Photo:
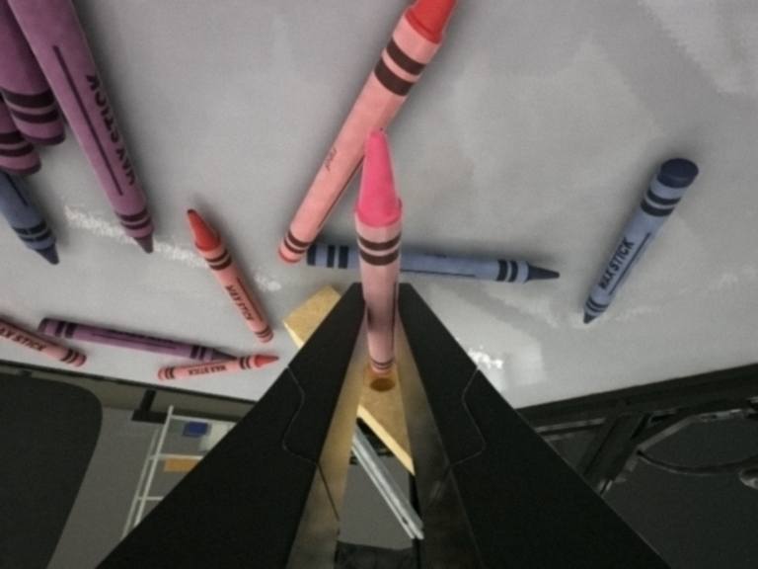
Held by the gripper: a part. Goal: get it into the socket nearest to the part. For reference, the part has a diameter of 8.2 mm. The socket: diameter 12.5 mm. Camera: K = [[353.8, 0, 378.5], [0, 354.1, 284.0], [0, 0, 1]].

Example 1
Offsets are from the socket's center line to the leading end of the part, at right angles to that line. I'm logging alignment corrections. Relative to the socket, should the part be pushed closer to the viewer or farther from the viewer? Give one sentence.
It should be pushed closer to the viewer.
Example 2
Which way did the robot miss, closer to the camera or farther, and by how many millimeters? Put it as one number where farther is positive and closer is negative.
+3.0 mm
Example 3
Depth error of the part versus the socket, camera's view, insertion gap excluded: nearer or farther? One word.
farther
